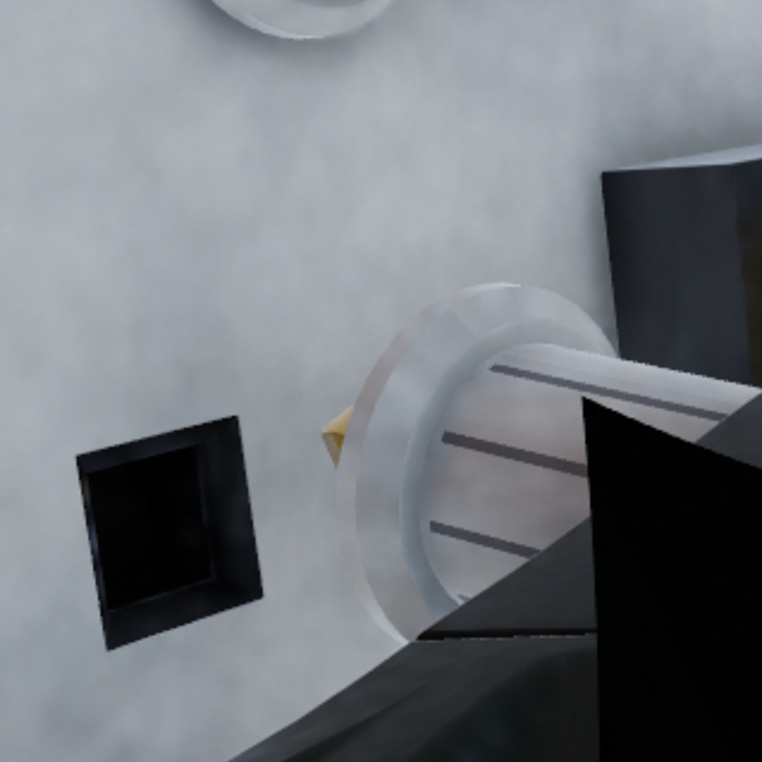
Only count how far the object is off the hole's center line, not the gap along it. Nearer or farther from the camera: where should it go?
nearer
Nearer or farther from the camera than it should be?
farther
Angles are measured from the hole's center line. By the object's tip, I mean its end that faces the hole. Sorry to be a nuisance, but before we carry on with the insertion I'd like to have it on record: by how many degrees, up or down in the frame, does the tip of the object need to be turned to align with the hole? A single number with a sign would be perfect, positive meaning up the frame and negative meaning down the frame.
-6.6°
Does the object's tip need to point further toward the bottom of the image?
Yes
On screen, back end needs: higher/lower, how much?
Higher, 6.6°
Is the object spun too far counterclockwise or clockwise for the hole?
Counterclockwise
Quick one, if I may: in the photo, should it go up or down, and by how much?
Down, 8 mm
